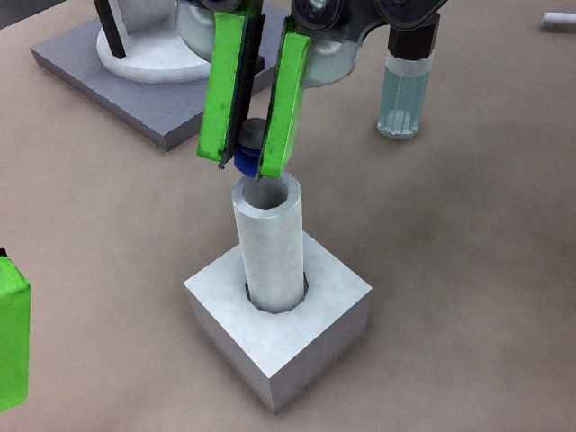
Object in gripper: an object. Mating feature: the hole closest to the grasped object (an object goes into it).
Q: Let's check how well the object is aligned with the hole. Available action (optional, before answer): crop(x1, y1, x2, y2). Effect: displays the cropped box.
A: crop(190, 80, 340, 230)
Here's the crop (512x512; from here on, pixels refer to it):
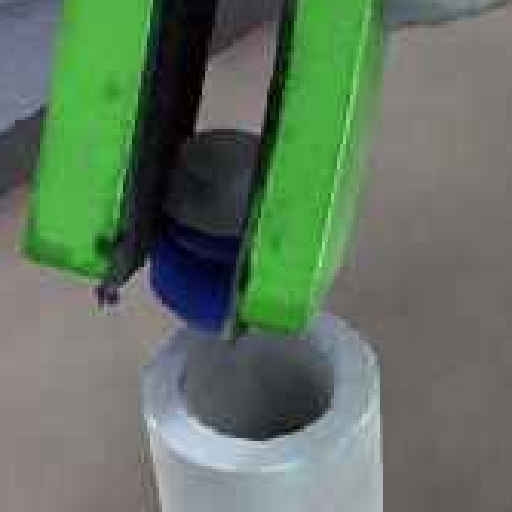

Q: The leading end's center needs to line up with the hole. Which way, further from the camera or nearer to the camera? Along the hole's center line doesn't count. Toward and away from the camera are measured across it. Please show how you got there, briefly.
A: Leading end at (216, 301), hole at (260, 379)
Gap along the axis ≈ 2.2 mm
Pushed straight in, it lands at (218, 318)
Its miss has a component of 65.5 px further from the camera
Scale that way ≈ 7.53 px/mm
Offset = 65.5 / 7.53 = 8.7 mm
So: Nearer

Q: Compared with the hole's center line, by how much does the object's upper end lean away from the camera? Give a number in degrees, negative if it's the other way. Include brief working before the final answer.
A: Leading end at (216, 301)
10 mm back along its center line: (226, 213)
If it were straight, that would be at (206, 221)
The difference has a component of 7.3 px further from the camera
At about 7.25 px/mm, that's 7.3 / 7.25 = 1.0 mm
Its upper end leans asin(1.0 / 10) = 6° that way, so its leading end points nearer to the camera
So: 6

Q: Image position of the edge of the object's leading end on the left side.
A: (154, 299)

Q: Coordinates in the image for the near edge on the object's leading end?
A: (221, 340)

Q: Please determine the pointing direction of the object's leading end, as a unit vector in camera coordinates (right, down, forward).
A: [-0.14, 0.73, 0.67]
